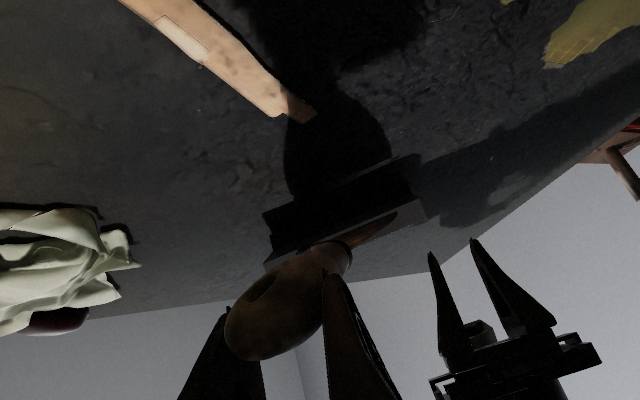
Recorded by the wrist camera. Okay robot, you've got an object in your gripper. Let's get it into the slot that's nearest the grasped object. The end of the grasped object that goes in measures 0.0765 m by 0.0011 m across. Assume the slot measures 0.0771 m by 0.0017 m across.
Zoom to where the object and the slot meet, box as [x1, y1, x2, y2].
[200, 120, 480, 400]
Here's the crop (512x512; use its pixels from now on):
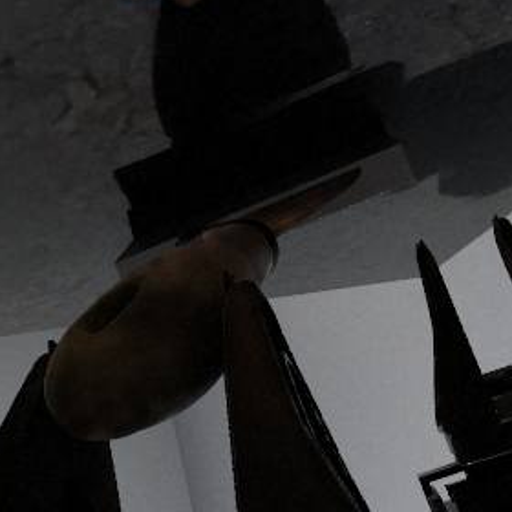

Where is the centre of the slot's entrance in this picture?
(267, 207)

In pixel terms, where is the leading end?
(268, 210)

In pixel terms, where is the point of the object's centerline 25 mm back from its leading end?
(260, 219)

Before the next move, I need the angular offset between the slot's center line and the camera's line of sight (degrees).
11

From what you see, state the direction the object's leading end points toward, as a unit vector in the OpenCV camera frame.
[0.16, -0.05, 0.99]

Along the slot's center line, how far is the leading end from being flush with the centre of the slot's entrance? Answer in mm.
Unclear when looking along the axis: probably 0 to 28 mm. A side view would settle it.

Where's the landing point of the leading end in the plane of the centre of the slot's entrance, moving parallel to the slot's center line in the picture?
(268, 208)

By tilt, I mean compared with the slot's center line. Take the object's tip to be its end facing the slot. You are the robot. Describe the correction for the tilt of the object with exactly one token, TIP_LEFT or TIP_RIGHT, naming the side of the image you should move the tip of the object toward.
TIP_LEFT

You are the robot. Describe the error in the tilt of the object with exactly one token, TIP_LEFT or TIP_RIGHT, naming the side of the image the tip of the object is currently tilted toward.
TIP_RIGHT

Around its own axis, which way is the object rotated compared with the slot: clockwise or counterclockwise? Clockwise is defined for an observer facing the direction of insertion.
counterclockwise

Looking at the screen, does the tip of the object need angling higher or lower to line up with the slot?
Higher
